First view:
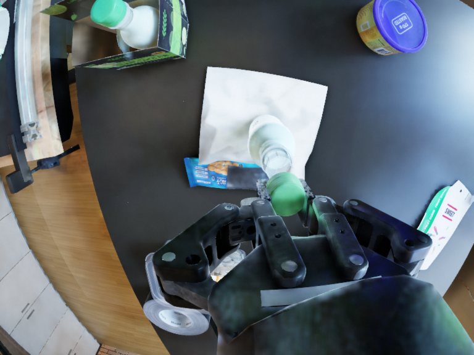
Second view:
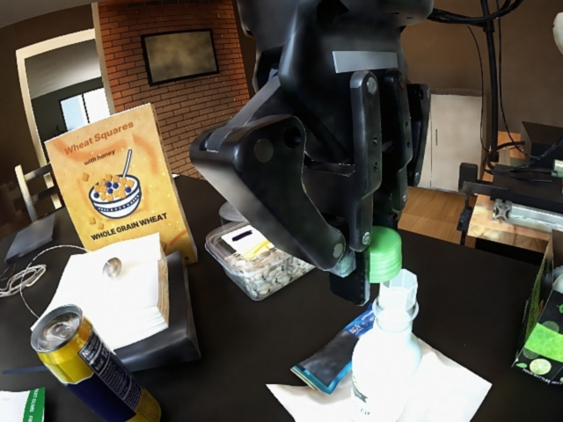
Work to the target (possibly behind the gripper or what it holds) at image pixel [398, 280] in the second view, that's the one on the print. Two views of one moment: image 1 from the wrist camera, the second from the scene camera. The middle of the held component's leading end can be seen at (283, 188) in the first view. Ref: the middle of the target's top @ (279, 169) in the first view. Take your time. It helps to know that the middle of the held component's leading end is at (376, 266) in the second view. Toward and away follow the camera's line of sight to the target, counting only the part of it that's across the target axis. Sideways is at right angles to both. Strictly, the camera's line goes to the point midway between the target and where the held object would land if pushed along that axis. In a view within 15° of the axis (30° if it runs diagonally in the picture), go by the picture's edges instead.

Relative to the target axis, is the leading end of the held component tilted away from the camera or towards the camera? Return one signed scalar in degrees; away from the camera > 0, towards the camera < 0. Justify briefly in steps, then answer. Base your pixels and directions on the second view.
Leading end at (376, 266)
10 mm back along its center line: (376, 250)
If it were straight, that would be at (377, 250)
The difference has a component of 0.4 px towards the camera
At about 1.13 px/mm, that's 0.4 / 1.13 = 0.4 mm
Its back end leans asin(0.4 / 10) = 2° that way, so its leading end points away from the camera
So: 2
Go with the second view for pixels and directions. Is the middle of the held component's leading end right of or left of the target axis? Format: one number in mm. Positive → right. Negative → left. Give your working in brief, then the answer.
Leading end at (376, 266), target at (398, 280)
Gap along the axis ≈ 6.2 mm
Pushed straight on, it lands at (376, 275)
Its miss has a component of 22.7 px left
Scale that way ≈ 1.88 px/mm
Offset = 22.7 / 1.88 = 12.1 mm
So: -12.1
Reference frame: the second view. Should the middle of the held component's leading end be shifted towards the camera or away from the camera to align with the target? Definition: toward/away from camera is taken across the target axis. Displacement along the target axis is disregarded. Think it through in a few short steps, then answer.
The second view: leading end at (376, 266), target at (398, 280)
The first view: leading end at (283, 188), target at (279, 169)
Let g be the gap along the axis, d the offset away from the second view's camera, and s the offset to the right in the second view
s ≈ -12.1 mm
In the second view it looks 6.3 mm out along the axis: 0.77 g + 0.64 d + 0.03 s = 6.3
In the first view it looks -1.6 mm across the axis (right is positive): -0.99 d - 0.12 s = -1.6
Solving: g = 6.1 mm, d = 3.1 mm
So: towards
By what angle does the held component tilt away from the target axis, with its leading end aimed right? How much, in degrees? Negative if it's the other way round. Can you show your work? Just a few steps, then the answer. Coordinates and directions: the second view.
Leading end at (376, 266)
10 mm back along its center line: (376, 250)
If it were straight, that would be at (377, 250)
The difference has a component of 1.0 px left
At about 1.98 px/mm, that's 1.0 / 1.98 = 0.5 mm
Its back end leans asin(0.5 / 10) = 3° that way, so its leading end points right
So: 3
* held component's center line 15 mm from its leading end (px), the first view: (287, 198)
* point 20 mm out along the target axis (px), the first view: (282, 180)
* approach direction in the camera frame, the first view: [0.07, -0.37, 0.93]
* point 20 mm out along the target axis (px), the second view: (401, 248)
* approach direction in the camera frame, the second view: [0.16, 0.90, 0.41]
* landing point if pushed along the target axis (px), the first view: (282, 185)
